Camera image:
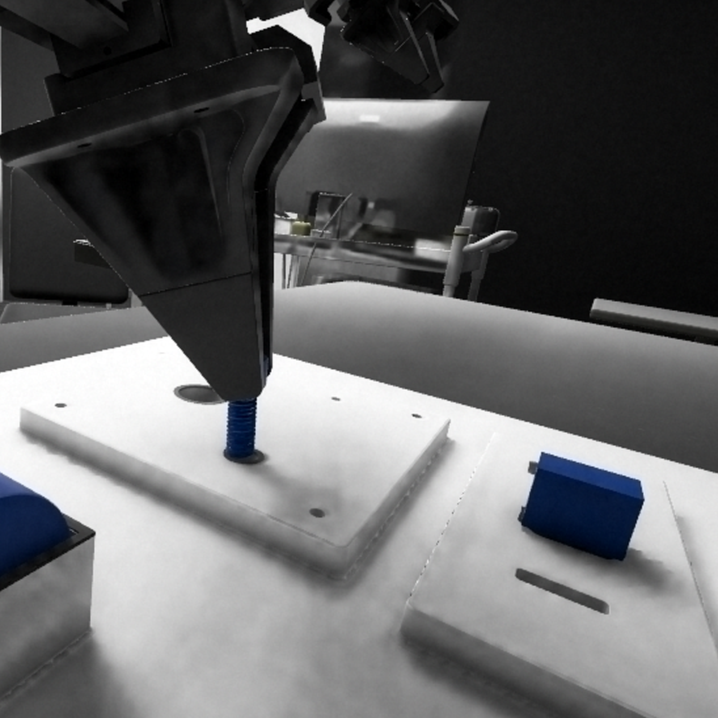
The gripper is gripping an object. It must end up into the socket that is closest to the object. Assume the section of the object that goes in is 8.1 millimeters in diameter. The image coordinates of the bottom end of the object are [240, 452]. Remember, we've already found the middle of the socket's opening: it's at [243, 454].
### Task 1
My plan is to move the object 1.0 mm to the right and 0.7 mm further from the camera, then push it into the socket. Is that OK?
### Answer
No. Swing the object's top 4.5 degrees to the right, pivoting on its lower end. Then make that move, and guide it straight in.
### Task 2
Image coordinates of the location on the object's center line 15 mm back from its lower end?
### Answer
[242, 402]
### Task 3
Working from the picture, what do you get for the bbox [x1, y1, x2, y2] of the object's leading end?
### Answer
[225, 446, 254, 458]
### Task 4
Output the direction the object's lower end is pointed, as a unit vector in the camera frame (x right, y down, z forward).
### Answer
[-0.03, 0.96, 0.27]
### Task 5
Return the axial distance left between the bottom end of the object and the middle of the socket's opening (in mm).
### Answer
0.9 mm
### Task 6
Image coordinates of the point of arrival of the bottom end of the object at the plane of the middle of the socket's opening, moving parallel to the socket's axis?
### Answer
[239, 455]
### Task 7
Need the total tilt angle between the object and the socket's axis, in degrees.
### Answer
4.5 degrees
